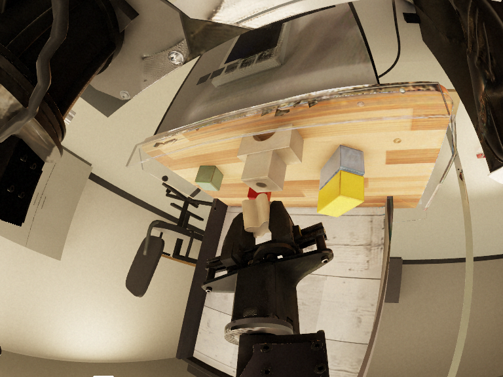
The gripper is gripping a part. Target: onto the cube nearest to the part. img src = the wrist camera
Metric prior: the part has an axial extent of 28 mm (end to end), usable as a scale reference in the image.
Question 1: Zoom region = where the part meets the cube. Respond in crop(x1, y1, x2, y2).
crop(200, 140, 300, 240)
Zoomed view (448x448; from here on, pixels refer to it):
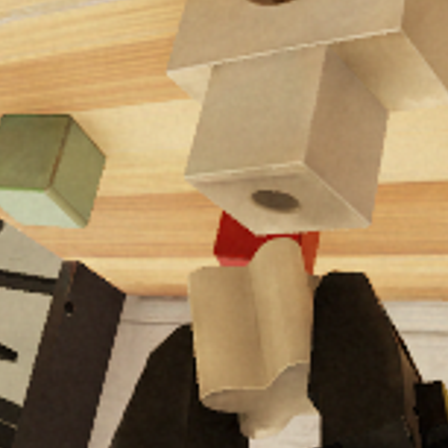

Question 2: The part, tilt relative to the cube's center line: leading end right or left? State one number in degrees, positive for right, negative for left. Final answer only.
-17

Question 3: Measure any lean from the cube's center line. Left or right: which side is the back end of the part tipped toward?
Right

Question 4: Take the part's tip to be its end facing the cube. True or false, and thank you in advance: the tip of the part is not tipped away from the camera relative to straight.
False

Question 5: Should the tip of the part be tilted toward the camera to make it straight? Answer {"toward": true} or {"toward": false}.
{"toward": true}

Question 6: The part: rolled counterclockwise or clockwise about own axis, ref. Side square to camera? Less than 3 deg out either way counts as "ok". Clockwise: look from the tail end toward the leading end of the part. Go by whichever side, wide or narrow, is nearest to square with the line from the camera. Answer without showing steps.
counterclockwise

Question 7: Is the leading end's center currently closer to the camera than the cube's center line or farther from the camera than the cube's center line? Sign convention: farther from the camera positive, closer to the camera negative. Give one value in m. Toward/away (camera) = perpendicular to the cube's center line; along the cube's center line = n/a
0.000

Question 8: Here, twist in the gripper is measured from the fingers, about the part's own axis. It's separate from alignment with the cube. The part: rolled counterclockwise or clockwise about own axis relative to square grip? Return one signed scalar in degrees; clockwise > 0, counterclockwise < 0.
0

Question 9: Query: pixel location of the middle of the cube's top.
[277, 204]

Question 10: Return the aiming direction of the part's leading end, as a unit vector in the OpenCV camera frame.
[-0.12, -0.78, 0.62]

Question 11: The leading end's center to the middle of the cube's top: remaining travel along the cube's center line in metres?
0.018 m

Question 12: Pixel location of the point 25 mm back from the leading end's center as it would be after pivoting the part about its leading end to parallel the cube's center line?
[236, 400]

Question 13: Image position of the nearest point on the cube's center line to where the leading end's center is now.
[261, 282]
